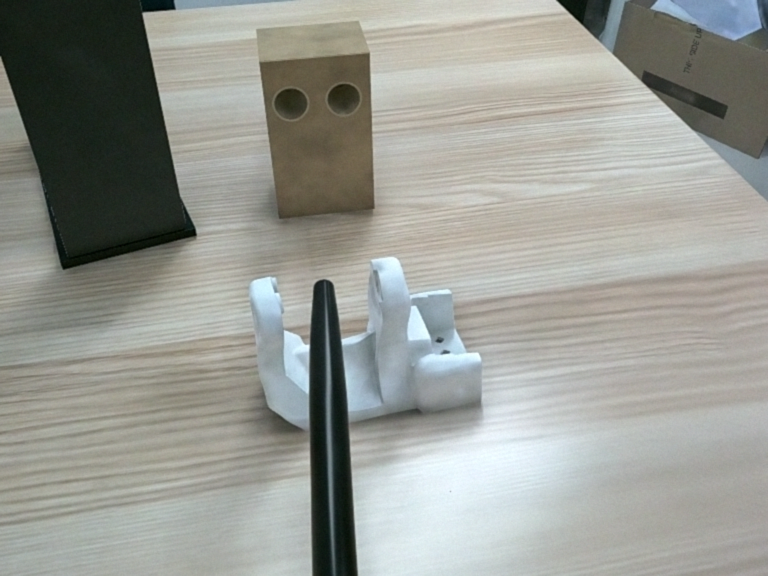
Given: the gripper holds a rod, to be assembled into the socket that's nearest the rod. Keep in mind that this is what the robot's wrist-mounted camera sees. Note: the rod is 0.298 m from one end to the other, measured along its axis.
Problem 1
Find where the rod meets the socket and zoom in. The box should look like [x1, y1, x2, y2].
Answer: [70, 0, 480, 410]
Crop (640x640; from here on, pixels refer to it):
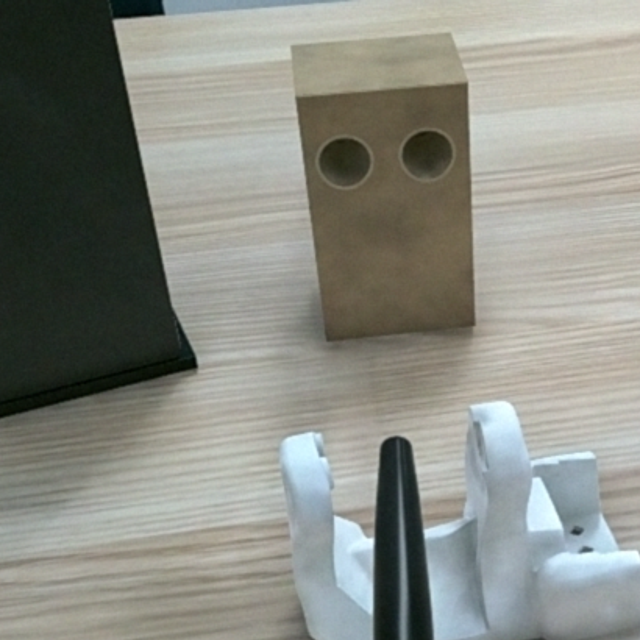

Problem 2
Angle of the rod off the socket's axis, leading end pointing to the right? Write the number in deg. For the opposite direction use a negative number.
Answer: +5

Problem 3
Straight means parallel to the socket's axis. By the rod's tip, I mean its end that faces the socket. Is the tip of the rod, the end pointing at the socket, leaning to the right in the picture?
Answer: Yes

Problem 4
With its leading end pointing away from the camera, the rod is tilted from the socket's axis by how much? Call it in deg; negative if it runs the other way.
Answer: -6

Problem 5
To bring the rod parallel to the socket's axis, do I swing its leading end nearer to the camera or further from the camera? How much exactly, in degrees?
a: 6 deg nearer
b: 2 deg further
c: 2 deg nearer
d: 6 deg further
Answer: d

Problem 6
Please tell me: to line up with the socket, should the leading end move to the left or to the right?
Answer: left

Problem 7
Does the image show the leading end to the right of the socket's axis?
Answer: yes

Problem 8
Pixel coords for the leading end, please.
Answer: [395, 442]

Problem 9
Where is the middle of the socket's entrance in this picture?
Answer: [344, 162]

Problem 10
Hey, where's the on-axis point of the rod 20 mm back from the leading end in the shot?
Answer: [398, 511]

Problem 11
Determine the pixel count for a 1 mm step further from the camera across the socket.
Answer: 3.0

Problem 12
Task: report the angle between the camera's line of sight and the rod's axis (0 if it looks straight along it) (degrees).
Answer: 46

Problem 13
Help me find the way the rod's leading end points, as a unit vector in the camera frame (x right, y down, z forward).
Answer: [-0.08, -0.72, 0.69]

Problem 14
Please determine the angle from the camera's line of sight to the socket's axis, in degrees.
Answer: 26

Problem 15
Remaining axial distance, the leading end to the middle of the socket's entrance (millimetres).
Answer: 135 mm

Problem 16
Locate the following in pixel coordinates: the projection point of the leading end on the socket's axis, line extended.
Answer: [386, 444]

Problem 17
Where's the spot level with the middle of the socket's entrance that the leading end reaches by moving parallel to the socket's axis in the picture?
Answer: [351, 162]
